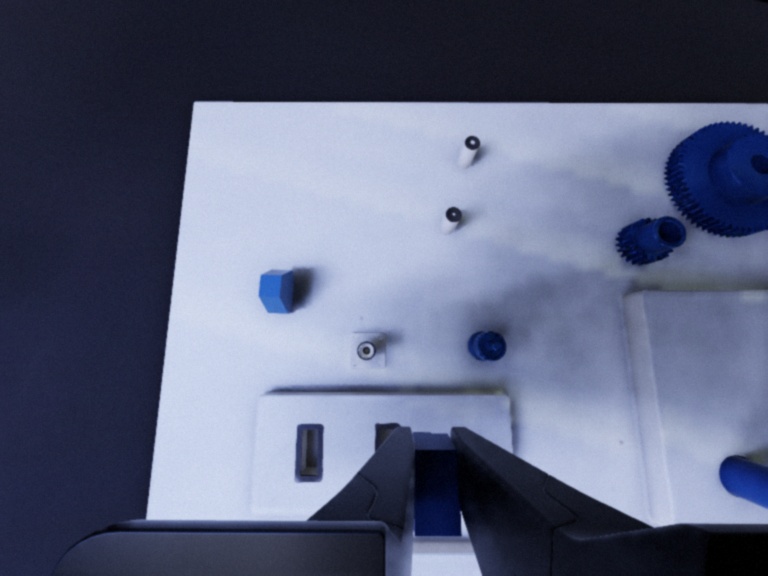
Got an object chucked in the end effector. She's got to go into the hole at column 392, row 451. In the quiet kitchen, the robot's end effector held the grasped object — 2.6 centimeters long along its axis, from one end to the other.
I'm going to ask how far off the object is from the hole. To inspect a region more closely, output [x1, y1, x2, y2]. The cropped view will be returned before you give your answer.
[350, 370, 530, 550]
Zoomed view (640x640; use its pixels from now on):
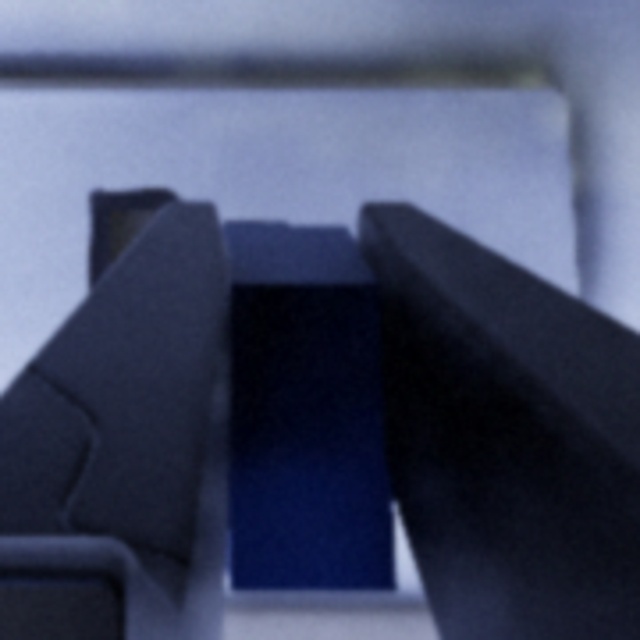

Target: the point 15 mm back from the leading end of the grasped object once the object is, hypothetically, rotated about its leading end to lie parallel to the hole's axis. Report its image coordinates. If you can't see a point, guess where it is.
(289, 371)

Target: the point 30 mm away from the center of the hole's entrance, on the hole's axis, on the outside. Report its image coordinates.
(157, 381)

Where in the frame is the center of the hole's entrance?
(149, 288)

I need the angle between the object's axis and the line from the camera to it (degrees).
19

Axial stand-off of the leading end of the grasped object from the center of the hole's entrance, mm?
37 mm

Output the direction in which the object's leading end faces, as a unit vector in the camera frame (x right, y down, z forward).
[0.00, 0.16, 0.99]

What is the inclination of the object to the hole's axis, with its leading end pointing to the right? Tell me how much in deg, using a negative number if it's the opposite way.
1

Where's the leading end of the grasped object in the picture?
(266, 312)

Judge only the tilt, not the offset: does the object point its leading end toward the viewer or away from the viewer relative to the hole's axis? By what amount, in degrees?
1° toward

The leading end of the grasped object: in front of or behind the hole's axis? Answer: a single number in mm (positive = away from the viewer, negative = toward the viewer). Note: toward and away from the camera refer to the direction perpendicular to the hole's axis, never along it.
-6

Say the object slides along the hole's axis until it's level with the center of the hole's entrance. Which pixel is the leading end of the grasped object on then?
(229, 215)

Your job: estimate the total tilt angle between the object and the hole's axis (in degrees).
1
